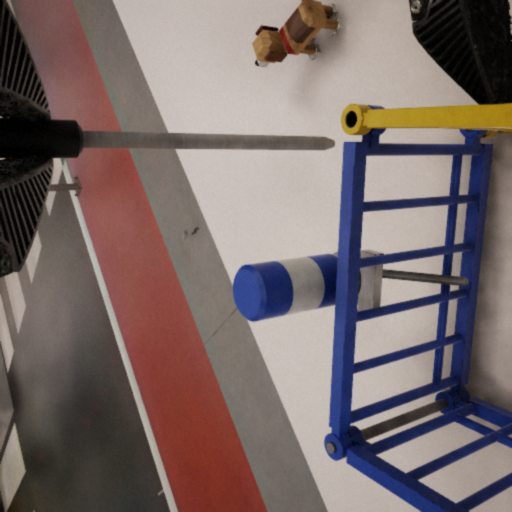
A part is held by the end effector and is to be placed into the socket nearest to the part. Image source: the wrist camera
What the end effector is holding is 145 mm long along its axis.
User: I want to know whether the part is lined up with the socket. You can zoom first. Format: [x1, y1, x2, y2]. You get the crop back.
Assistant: [260, 90, 370, 200]
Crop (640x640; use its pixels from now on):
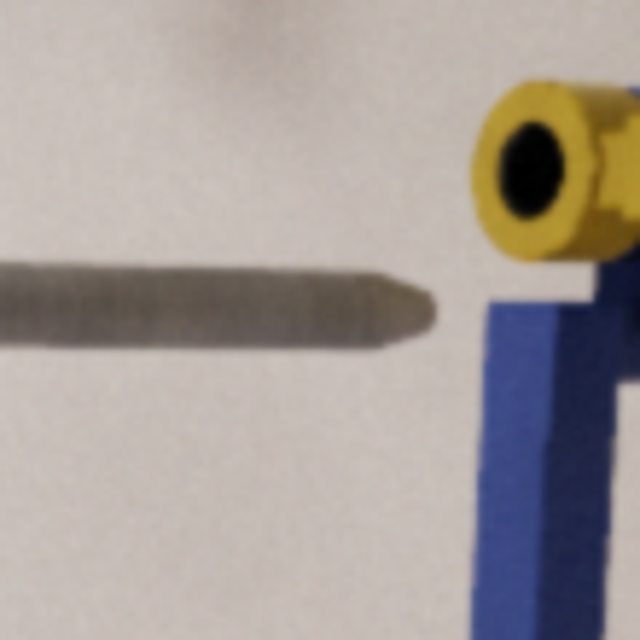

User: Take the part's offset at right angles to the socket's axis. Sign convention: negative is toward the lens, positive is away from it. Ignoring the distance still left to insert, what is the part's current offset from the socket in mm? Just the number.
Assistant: -3.8

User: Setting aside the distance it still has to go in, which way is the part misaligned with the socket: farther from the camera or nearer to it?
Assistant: Nearer

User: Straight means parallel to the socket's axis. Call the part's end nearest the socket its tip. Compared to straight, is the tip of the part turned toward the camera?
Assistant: Yes

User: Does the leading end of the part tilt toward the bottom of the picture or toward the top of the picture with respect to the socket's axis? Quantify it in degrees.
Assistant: 0 deg

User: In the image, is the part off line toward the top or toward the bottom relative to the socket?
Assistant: Toward the bottom

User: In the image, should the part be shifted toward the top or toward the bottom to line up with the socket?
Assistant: Toward the top
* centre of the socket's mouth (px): (530, 170)
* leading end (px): (422, 312)
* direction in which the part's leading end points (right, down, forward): [0.87, -0.08, 0.48]
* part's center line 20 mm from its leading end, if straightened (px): (218, 310)
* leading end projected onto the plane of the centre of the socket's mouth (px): (555, 313)
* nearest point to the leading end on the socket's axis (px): (396, 165)
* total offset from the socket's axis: 11.6 mm
